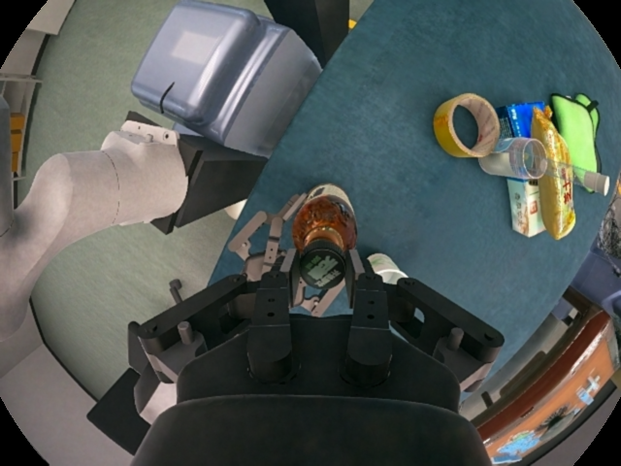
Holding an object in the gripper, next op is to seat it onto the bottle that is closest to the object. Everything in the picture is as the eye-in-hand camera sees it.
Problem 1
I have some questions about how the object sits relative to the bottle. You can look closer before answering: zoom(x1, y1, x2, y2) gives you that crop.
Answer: zoom(280, 200, 380, 300)
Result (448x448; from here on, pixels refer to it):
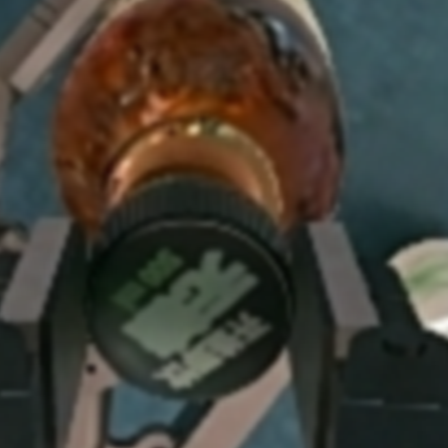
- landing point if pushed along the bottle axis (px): (195, 235)
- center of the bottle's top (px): (185, 234)
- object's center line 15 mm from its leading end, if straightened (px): (180, 308)

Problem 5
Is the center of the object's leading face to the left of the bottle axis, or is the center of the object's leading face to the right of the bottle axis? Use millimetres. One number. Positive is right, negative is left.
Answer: 1.7
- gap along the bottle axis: 14.3 mm
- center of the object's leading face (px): (188, 268)
